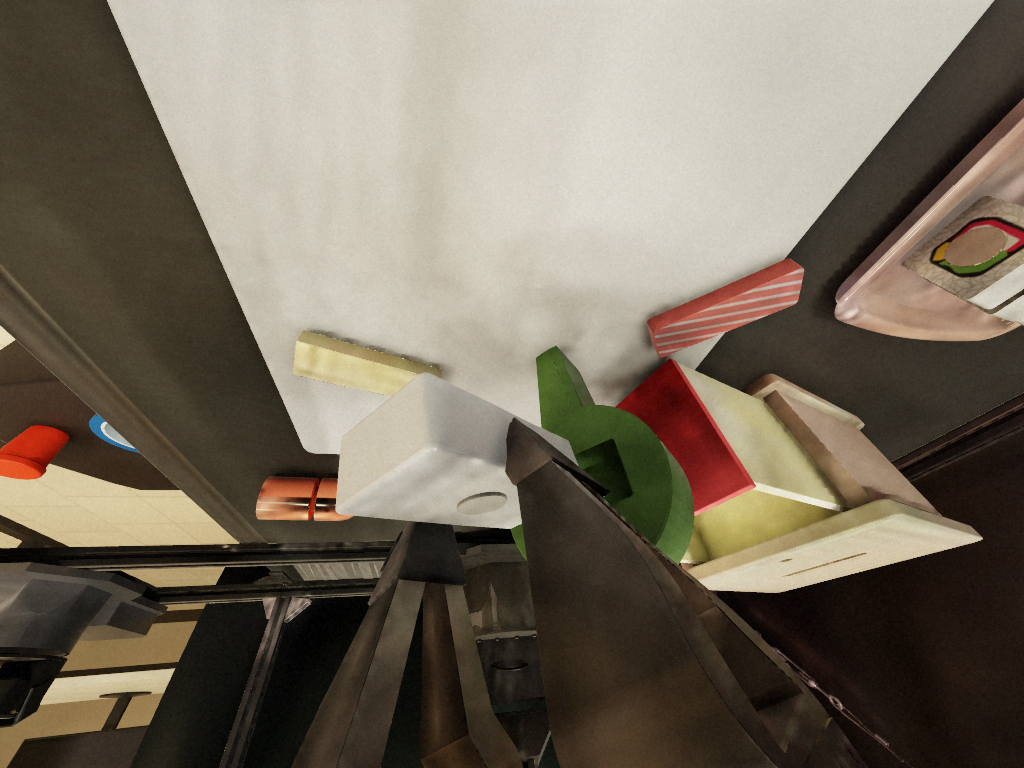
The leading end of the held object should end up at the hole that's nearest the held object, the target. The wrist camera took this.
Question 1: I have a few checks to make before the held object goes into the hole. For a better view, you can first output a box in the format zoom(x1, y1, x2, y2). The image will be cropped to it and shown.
zoom(270, 320, 650, 700)
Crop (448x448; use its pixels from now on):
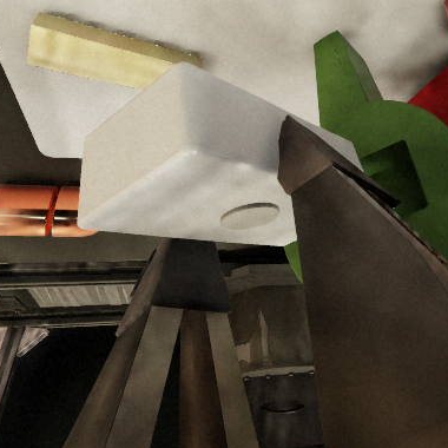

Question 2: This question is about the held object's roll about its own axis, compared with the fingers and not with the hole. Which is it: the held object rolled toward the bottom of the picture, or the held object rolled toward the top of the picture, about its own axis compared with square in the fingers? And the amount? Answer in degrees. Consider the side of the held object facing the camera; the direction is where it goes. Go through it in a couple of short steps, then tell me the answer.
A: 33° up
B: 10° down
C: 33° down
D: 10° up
Across its leading end, its midline runs from (309, 165) to (328, 226)
Square in the fingers, that would run from (305, 168) to (332, 223)
So it's rolled about 10° toward the bottom of the picture
So: B

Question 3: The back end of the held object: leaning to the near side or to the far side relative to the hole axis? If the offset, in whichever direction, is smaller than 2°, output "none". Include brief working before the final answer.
If it were straight, the held object would be seen about 39° from end-on
It's seen about 33° from end-on
Its back end leans 39 - 33 = 6° to the near side, so its leading end points to the far side
So: near side

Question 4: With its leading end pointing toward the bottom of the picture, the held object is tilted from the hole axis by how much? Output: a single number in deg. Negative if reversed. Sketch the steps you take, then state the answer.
Leading end at (318, 194)
50 mm back along its center line: (215, 167)
If it were straight, that would be at (217, 135)
The difference has a component of 26.8 px toward the bottom of the picture
At about 3.86 px/mm, that's 26.8 / 3.86 = 6.9 mm
Its back end leans asin(6.9 / 50) = 8° that way, so its leading end points toward the top of the picture
So: -8

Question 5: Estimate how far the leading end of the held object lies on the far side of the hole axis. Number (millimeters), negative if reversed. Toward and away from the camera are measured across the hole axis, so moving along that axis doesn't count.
+5.0

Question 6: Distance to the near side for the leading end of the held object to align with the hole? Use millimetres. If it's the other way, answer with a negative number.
+5.0

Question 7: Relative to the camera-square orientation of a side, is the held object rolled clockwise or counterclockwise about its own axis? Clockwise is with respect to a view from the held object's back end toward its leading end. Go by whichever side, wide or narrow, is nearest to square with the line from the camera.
counterclockwise

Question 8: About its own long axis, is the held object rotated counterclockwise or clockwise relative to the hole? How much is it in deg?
counterclockwise, 3°

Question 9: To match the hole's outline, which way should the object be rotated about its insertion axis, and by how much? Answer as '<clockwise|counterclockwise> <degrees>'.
clockwise 3
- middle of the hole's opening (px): (361, 192)
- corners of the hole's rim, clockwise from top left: (309, 181), (404, 138), (429, 206), (318, 246)

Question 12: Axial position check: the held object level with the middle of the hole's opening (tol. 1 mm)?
no
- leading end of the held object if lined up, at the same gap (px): (341, 178)
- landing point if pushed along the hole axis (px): (340, 207)
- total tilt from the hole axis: 11°
